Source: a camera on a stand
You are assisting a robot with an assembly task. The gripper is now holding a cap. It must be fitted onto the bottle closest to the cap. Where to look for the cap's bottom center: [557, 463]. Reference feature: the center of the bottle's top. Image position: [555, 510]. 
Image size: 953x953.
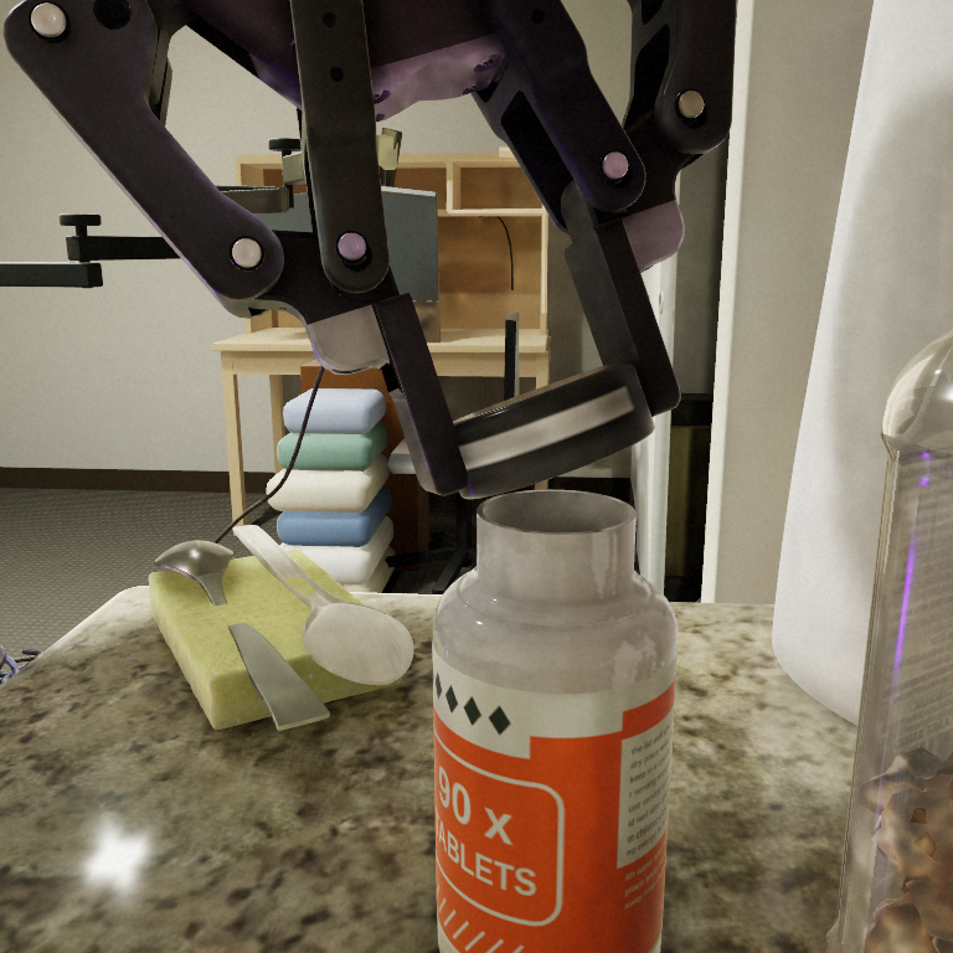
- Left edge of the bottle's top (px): [476, 508]
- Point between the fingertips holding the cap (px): [548, 451]
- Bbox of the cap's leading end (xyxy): [462, 427, 656, 500]
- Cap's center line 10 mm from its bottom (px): [540, 415]
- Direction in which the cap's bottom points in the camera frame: [0.34, 0.93, 0.09]
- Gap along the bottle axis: 10 mm
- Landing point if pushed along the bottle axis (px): [556, 511]
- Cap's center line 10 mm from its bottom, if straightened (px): [558, 413]
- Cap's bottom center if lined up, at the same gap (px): [556, 462]
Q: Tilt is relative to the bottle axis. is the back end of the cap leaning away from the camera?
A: yes
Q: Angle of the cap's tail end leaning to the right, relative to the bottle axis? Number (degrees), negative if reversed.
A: -20.6
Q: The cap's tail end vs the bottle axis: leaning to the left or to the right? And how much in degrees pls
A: Left, 20.6 deg
